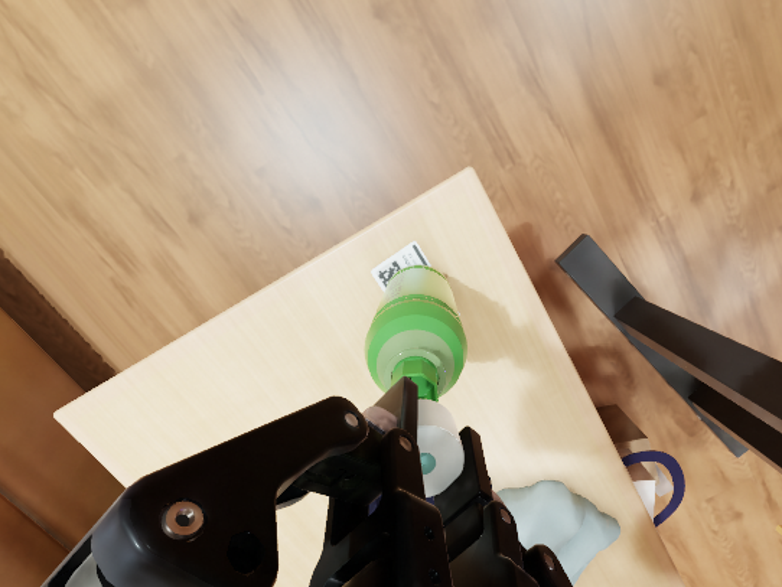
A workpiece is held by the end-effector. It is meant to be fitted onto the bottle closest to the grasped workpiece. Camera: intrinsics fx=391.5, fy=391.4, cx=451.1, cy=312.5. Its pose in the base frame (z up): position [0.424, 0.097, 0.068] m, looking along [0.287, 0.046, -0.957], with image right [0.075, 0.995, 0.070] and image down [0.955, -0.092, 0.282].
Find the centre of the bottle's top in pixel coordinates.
(414,395)
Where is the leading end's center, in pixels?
(419,431)
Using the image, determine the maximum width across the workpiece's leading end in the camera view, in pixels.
75 px
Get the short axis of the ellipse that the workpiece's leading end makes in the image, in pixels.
64 px
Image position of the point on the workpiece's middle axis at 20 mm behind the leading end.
(423,462)
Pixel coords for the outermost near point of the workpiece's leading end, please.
(420,398)
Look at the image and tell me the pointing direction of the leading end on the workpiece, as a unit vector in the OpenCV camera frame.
[-0.15, -0.26, 0.95]
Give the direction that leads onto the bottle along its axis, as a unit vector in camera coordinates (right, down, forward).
[-0.07, -0.28, 0.96]
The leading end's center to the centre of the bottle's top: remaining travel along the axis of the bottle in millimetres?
35.3 mm
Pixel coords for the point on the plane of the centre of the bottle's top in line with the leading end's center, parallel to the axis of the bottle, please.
(419,390)
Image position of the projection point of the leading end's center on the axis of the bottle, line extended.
(412,436)
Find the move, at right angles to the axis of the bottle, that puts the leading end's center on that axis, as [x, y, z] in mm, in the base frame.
[2.1, -2.9, 0.0]
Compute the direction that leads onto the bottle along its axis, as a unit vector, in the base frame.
[0.00, 0.00, -1.00]
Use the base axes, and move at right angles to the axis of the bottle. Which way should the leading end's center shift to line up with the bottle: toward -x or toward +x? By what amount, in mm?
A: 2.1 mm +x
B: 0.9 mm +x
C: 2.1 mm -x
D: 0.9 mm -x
A
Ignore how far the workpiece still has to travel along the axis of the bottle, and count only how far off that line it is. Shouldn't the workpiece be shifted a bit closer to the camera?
No
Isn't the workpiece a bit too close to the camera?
Yes
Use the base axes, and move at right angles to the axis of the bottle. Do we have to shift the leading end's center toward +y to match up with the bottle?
No
